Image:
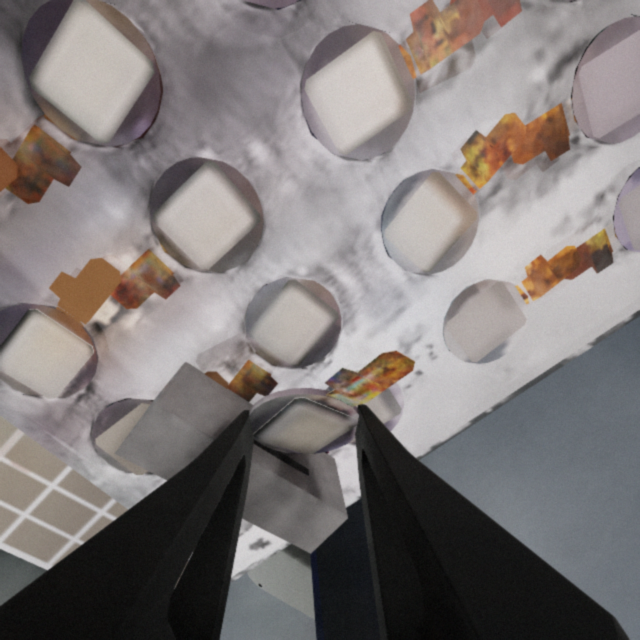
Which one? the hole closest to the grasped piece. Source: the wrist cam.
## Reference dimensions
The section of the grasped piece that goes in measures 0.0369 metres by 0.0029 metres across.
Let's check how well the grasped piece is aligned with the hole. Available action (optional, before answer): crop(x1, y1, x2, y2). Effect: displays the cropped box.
crop(190, 230, 460, 500)
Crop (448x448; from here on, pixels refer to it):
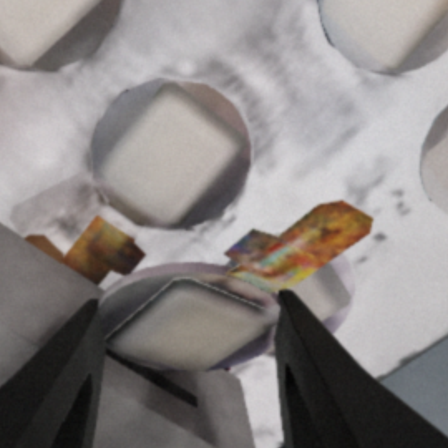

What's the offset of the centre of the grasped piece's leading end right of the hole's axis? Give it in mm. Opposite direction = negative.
-0.2

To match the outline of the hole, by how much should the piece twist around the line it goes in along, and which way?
Clockwise, 11°.

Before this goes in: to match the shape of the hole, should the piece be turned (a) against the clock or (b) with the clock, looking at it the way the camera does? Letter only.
b

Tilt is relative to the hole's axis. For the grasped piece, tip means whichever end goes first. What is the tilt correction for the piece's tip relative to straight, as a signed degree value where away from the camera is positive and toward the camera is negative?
-24°

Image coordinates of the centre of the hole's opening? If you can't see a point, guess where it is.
(137,367)

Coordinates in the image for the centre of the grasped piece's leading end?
(143,360)

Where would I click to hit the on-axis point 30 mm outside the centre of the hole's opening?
(218,281)

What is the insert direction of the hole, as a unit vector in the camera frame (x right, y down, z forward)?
[-0.66, 0.74, 0.15]

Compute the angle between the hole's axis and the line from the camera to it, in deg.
58

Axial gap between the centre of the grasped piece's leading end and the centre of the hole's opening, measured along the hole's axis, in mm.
2.2 mm

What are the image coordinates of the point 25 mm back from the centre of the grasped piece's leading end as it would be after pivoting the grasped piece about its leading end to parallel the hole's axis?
(210,289)

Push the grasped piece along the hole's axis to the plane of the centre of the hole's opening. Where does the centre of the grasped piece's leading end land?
(137,366)
